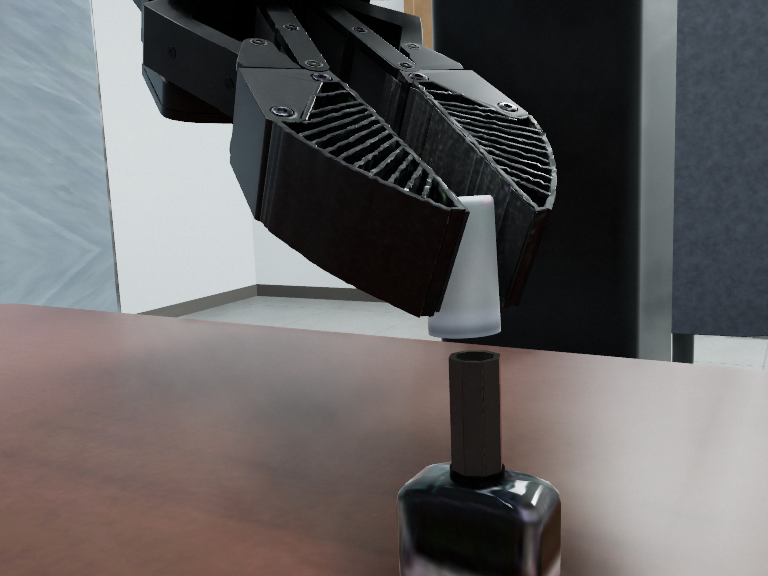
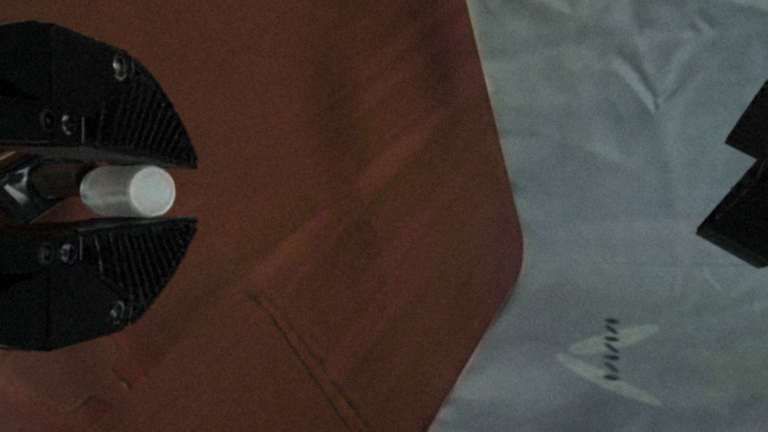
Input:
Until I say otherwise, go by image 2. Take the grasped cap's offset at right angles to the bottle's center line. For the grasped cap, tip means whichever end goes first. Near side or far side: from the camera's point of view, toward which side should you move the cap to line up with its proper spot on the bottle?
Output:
Near side
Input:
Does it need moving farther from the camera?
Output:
No.
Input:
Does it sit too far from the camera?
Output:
Yes.
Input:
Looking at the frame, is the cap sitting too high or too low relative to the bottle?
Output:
Too low
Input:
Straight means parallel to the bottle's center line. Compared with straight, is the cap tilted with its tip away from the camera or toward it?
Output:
It's tilted with its tip away from the camera.
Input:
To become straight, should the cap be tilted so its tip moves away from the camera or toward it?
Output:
It should be tilted so its tip moves toward the camera.
